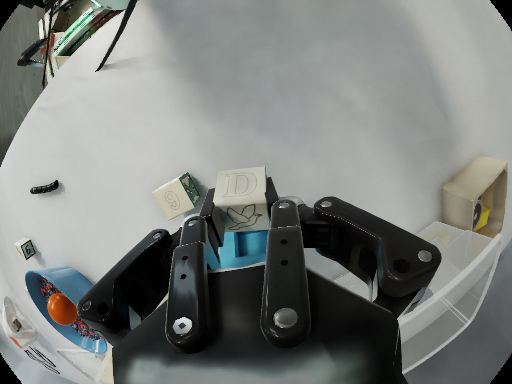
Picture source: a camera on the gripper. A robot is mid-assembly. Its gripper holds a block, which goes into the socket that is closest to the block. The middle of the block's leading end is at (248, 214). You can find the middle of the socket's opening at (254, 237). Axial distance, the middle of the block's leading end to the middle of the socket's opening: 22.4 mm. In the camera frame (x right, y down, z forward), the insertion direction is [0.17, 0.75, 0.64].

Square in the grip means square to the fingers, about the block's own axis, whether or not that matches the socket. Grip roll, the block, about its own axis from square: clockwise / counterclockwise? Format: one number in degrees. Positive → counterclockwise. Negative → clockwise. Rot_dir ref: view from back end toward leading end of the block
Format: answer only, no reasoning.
-8
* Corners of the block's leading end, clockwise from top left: (229, 199), (270, 196), (271, 230), (225, 233)
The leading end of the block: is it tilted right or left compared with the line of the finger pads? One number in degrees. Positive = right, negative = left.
-1
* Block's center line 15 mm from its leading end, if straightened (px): (244, 198)
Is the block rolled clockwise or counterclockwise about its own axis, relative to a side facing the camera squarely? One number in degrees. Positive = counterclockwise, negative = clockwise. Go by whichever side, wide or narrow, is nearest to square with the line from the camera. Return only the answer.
-14
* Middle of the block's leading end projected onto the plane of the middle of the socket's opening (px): (254, 233)
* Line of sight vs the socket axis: 38°
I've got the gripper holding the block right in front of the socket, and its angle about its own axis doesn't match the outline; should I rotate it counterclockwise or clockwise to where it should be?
Rotate it 8° counterclockwise.
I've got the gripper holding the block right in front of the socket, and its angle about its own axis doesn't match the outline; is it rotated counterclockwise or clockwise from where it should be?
It's rotated 8° clockwise from where it should be.
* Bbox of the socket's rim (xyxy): [233, 218, 279, 257]
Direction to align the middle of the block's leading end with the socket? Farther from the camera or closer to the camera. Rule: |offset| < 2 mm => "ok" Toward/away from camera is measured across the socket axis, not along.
Closer
